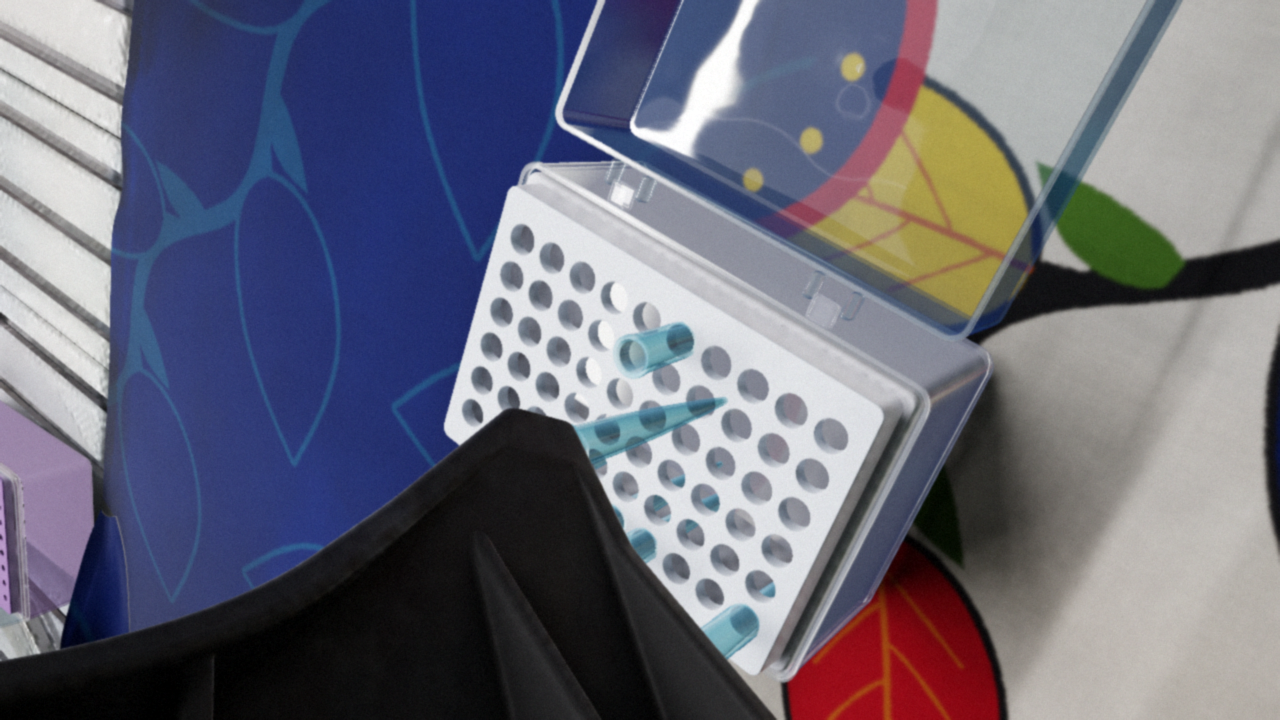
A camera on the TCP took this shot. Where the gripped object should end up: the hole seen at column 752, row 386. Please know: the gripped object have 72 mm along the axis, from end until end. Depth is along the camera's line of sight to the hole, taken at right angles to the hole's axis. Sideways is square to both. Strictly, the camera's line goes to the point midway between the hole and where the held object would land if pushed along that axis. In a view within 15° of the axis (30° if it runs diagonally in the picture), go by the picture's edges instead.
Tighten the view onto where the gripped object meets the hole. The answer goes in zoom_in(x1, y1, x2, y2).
zoom_in(600, 260, 890, 550)
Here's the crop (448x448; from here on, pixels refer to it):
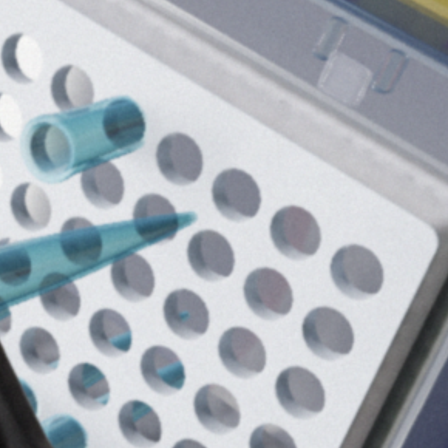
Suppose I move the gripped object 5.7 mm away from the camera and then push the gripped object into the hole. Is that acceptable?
Not yet. Swing the gripped object's tail end 3° down in the image and 4° away from the camera, pivoting on its leading end. Then make that move, and push it straight in.
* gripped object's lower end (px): (192, 216)
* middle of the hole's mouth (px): (236, 196)
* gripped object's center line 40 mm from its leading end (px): (16, 272)
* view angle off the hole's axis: 33°
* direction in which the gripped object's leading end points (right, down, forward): [0.56, -0.12, 0.82]
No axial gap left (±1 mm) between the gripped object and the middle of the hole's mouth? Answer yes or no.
no
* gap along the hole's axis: 20.3 mm
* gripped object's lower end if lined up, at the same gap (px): (159, 227)
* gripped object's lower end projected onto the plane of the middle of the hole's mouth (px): (268, 185)
